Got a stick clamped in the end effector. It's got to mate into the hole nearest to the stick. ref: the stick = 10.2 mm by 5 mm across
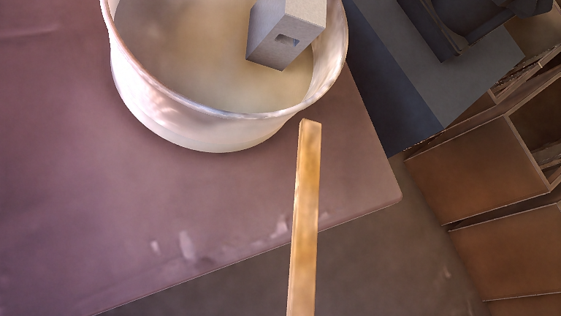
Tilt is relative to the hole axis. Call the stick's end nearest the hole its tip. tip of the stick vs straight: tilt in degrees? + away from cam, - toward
+13°
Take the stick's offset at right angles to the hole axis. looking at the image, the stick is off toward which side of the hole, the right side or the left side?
the right side
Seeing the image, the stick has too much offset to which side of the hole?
The right
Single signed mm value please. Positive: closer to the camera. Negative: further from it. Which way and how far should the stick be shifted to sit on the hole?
-6.5
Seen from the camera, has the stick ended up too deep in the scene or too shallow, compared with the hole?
Too shallow
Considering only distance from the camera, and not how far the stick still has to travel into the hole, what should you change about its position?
Move it farther from the camera
